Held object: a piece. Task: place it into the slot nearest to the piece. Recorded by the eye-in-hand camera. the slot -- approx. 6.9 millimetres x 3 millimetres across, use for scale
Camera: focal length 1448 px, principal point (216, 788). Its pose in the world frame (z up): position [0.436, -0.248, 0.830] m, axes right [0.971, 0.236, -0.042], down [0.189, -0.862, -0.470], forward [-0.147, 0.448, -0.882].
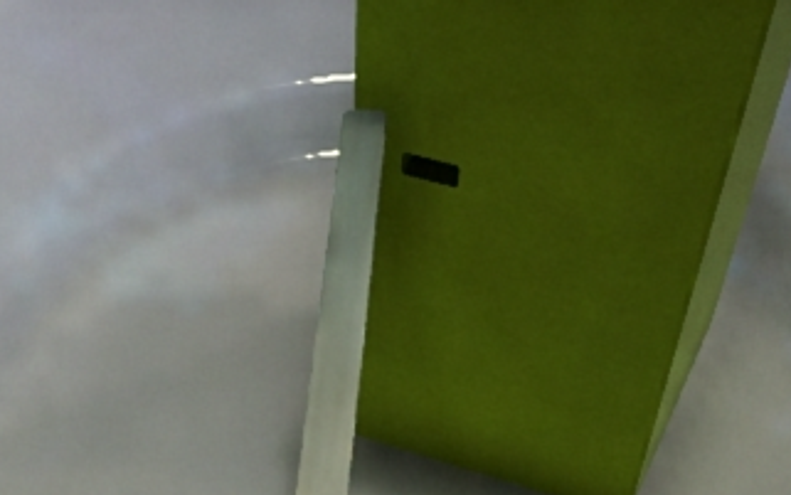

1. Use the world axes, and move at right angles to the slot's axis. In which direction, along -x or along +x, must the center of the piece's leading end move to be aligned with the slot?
+x

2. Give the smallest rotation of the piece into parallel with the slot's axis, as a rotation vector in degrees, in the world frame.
[-1, 0, -18]

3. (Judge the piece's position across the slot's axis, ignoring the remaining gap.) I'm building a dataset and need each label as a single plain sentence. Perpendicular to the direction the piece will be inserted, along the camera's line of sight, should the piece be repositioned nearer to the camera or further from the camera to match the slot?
It should be repositioned further from the camera.

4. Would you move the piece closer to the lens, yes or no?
No

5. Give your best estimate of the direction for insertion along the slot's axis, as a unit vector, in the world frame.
[0.20, 0.98, 0.00]

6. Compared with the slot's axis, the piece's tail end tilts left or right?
Right

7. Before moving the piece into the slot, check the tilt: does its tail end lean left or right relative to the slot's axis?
Right

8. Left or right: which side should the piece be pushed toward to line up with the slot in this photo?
right

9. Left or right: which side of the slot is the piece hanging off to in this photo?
left

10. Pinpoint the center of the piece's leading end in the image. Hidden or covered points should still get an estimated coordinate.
(365, 114)

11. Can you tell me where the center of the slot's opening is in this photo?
(430, 170)

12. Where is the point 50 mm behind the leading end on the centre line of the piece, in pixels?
(318, 472)

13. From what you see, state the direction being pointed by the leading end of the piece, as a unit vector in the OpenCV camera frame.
[0.13, -0.89, 0.44]

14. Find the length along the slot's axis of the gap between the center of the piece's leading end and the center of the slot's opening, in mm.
1.3 mm

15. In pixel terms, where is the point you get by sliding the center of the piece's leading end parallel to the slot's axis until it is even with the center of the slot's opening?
(369, 107)

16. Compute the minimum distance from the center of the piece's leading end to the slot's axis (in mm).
9.6 mm
